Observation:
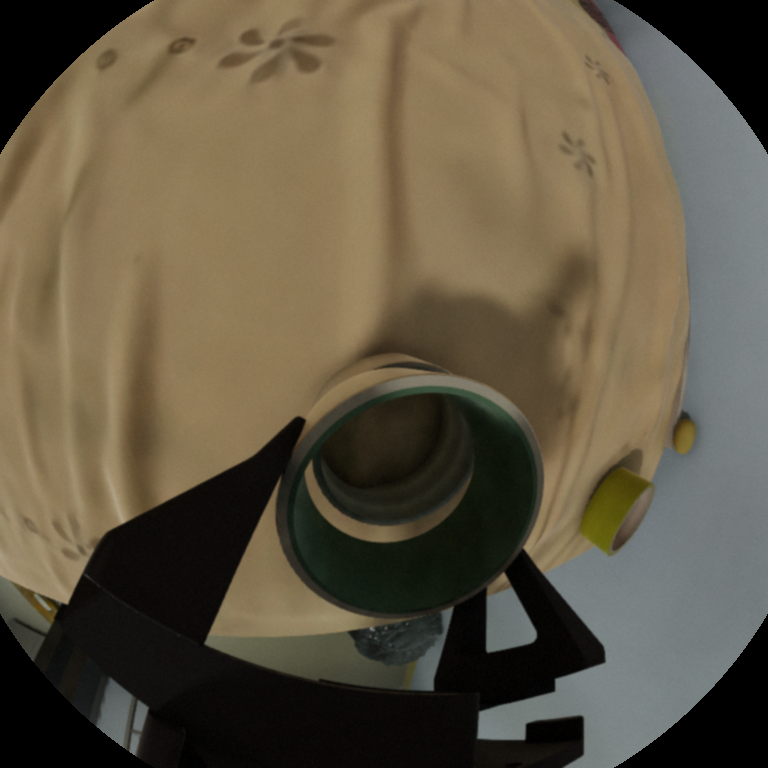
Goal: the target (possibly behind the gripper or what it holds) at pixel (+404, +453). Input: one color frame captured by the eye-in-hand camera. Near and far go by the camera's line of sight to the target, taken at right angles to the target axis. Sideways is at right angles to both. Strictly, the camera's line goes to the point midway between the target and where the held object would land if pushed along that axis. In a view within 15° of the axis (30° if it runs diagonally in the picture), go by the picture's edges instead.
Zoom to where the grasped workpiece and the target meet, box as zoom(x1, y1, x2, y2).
zoom(210, 300, 570, 660)
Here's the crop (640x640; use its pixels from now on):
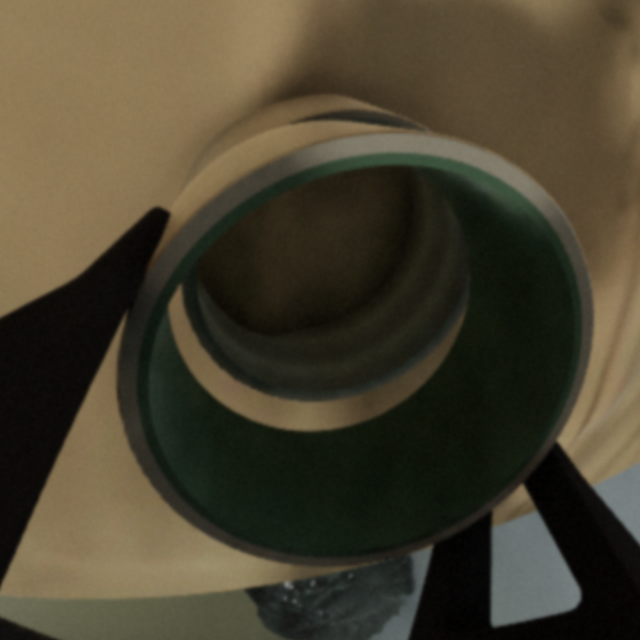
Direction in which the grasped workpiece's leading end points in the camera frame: [-0.17, -0.08, 0.98]
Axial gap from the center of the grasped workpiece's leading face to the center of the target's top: 8.6 mm
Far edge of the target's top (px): x=415, y=369
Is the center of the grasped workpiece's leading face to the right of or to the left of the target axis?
Left
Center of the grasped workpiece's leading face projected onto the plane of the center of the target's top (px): x=317, y=285
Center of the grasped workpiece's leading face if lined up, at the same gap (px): x=357, y=286
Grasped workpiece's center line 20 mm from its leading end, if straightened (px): x=354, y=342
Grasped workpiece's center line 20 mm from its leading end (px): x=346, y=332
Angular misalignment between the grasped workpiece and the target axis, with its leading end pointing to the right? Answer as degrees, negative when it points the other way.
0
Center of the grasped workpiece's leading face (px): x=327, y=300
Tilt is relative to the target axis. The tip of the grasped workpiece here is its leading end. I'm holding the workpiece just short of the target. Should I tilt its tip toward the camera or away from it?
Toward the camera.
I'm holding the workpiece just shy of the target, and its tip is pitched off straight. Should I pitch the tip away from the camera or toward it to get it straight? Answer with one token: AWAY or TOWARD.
TOWARD
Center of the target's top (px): x=345, y=272
